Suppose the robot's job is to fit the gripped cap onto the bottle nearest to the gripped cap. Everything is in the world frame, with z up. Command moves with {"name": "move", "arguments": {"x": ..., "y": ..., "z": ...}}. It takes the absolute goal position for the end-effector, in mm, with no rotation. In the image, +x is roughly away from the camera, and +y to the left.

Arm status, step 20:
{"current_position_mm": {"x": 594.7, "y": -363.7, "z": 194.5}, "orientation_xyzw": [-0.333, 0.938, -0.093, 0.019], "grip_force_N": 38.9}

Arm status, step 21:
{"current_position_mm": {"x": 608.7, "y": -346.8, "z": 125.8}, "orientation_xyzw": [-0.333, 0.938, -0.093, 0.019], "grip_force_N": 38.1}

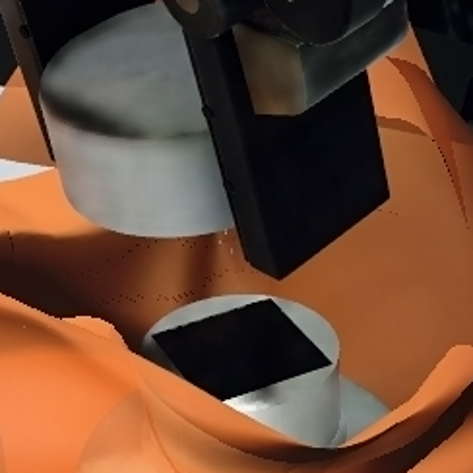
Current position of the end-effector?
{"x": 608.7, "y": -346.8, "z": 125.8}
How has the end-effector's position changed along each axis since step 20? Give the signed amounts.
{"x": 14.0, "y": 16.9, "z": -68.7}
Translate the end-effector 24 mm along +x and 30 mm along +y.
{"name": "move", "arguments": {"x": 632.7, "y": -316.8, "z": 125.8}}
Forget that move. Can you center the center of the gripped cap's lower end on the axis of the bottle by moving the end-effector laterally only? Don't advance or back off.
{"name": "move", "arguments": {"x": 608.5, "y": -350.9, "z": 125.8}}
